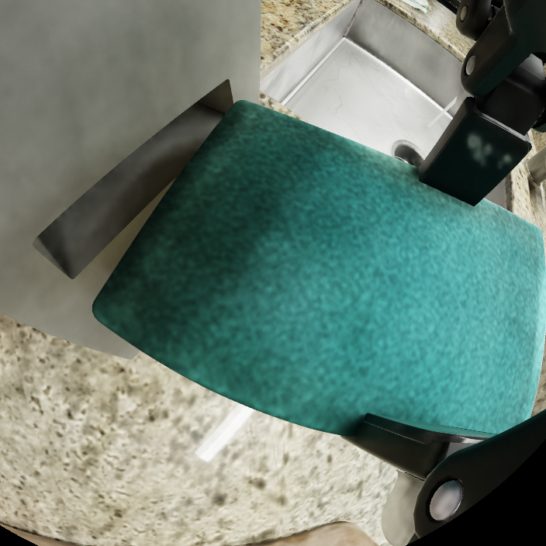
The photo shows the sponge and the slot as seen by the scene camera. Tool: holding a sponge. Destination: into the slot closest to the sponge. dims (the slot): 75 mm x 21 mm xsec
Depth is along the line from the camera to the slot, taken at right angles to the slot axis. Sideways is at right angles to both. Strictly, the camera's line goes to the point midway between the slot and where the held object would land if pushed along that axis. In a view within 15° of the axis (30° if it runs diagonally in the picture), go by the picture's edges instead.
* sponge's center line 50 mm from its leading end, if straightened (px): (354, 301)
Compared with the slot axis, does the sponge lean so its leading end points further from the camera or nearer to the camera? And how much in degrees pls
nearer, 10°
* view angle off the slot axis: 54°
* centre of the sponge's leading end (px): (177, 197)
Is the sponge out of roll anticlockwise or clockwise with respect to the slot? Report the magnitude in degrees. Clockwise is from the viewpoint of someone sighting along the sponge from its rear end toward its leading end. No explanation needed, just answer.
anticlockwise, 3°
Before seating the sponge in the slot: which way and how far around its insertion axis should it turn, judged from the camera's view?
clockwise 3°
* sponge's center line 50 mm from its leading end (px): (357, 275)
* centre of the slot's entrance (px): (156, 166)
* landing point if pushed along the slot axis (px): (152, 181)
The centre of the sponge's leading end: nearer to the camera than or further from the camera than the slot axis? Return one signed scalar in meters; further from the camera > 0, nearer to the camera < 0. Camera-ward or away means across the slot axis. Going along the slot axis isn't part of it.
0.0027
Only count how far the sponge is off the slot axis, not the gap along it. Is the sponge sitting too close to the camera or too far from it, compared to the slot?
Too far
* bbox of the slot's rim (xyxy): [37, 84, 236, 276]
